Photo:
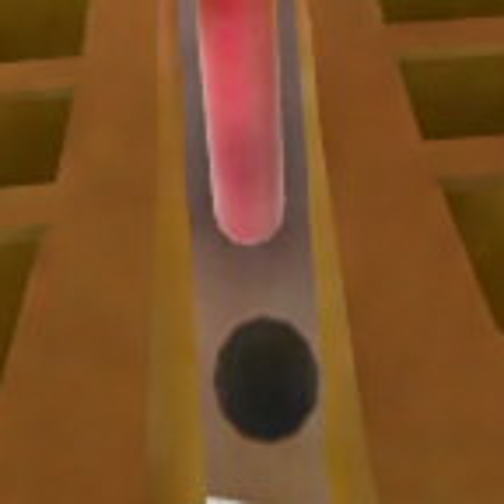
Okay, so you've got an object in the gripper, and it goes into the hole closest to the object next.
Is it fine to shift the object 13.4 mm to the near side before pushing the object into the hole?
Yes. It's already straight, so go ahead.
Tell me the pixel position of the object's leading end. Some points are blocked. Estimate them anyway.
[249, 210]
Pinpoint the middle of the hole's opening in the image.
[266, 377]
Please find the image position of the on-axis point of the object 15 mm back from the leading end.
[243, 113]
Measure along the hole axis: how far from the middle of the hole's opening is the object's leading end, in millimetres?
4.1 mm
